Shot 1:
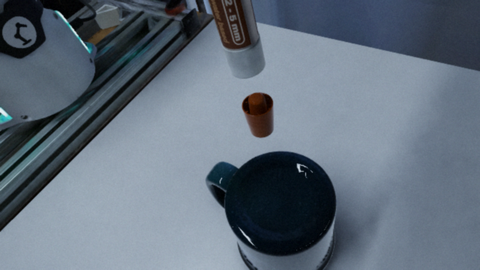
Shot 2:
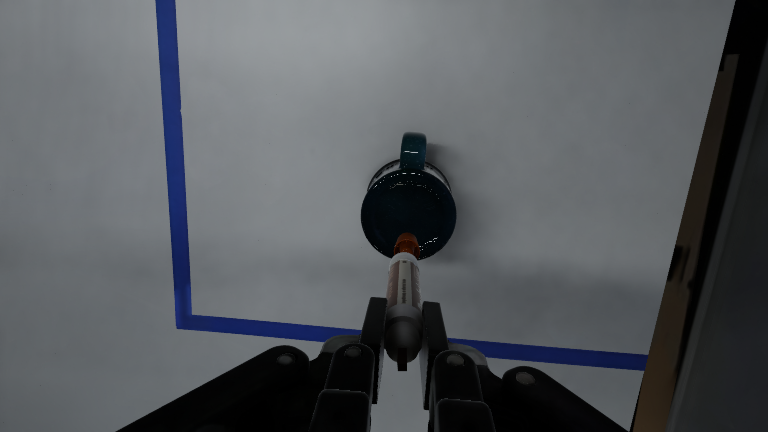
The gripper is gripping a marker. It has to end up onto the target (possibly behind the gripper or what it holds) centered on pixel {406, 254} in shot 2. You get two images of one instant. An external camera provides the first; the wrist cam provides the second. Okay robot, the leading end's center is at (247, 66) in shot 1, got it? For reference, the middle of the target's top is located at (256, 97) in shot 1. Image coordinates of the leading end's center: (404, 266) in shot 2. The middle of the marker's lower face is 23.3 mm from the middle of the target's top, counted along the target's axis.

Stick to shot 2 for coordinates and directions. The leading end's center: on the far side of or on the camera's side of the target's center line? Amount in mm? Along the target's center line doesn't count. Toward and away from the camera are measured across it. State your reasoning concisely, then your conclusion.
Shot 2: leading end at (404, 266), target at (406, 254)
Shot 1: leading end at (247, 66), target at (256, 97)
Let g be the gap along the axis, d the offset away from shot 2's camera, and s the offset to the right in shot 2
s ≈ -1.6 mm
In shot 2 it looks 7.2 mm out along the axis: 0.33 g + 0.95 d + 0.01 s = 7.2
In shot 1 it looks 15.5 mm out along the axis: 0.7 g - 0.41 d + 0.58 s = 15.5
Solving: g = 23.2 mm, d = -0.5 mm
Answer: Camera's side, 0.5 mm

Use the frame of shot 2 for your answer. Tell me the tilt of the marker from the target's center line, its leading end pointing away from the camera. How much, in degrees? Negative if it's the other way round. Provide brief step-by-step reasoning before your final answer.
Leading end at (404, 266)
50 mm back along its center line: (403, 295)
If it were straight, that would be at (403, 302)
The difference has a component of 6.8 px towards the camera
At about 1.9 px/mm, that's 6.8 / 1.9 = 3.6 mm
Its rear end leans asin(3.6 / 50) = 4° that way, so its leading end points away from the camera
Answer: +4

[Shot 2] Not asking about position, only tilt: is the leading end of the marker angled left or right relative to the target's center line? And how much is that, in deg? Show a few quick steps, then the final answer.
Leading end at (404, 266)
50 mm back along its center line: (403, 295)
If it were straight, that would be at (403, 302)
The difference has a component of 0.4 px right
At about 2.06 px/mm, that's 0.4 / 2.06 = 0.2 mm
Its rear end leans asin(0.2 / 50) = 0° that way
Answer: 0 degrees
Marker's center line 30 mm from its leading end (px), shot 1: (232, 11)
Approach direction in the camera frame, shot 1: [0.17, 0.60, 0.78]
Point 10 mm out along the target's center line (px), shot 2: (406, 259)
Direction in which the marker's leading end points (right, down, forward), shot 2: [0.06, -0.16, 0.99]
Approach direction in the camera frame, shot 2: [0.06, -0.23, 0.97]
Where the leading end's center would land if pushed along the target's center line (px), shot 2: (404, 253)
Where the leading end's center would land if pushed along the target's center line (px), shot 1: (254, 99)
